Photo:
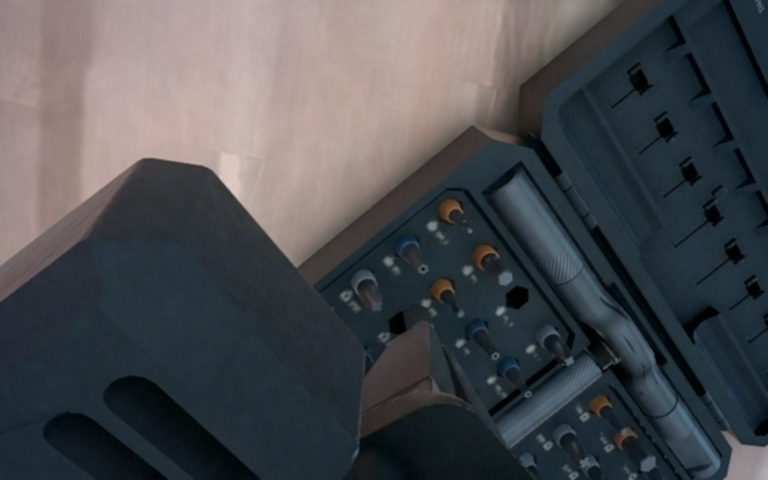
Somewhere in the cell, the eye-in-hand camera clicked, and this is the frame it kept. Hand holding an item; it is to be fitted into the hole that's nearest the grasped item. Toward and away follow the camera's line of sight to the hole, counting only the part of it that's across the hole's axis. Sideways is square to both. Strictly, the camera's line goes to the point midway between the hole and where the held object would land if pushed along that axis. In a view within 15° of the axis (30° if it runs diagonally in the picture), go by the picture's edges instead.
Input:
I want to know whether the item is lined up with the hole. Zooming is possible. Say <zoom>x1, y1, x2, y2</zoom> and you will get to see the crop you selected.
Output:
<zoom>300, 220, 460, 380</zoom>
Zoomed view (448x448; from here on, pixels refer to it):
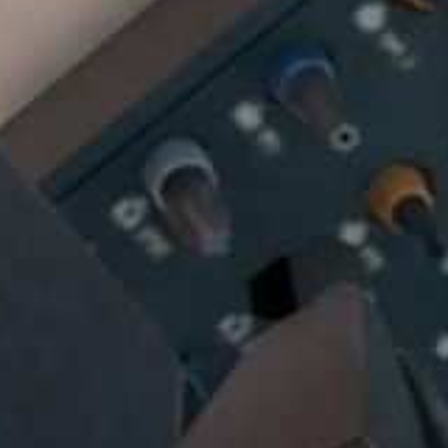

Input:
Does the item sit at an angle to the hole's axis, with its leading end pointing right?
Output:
yes

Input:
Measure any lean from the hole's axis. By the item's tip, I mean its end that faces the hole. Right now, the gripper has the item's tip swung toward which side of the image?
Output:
Right

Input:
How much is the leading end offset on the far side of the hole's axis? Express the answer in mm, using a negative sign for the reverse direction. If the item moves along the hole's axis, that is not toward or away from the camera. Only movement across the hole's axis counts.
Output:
-7

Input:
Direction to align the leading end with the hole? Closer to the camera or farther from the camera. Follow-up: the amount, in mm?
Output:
farther, 7 mm

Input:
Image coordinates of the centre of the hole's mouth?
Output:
(284, 289)

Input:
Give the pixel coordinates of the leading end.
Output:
(322, 262)

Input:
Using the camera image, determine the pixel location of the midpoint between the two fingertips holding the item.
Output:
(320, 360)

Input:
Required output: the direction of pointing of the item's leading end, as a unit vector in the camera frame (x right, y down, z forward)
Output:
[-0.15, -0.42, 0.89]

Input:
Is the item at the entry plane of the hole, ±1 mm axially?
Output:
no

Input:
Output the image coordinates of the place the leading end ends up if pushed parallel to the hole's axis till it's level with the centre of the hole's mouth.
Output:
(290, 212)

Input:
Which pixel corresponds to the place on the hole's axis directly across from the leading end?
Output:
(315, 343)
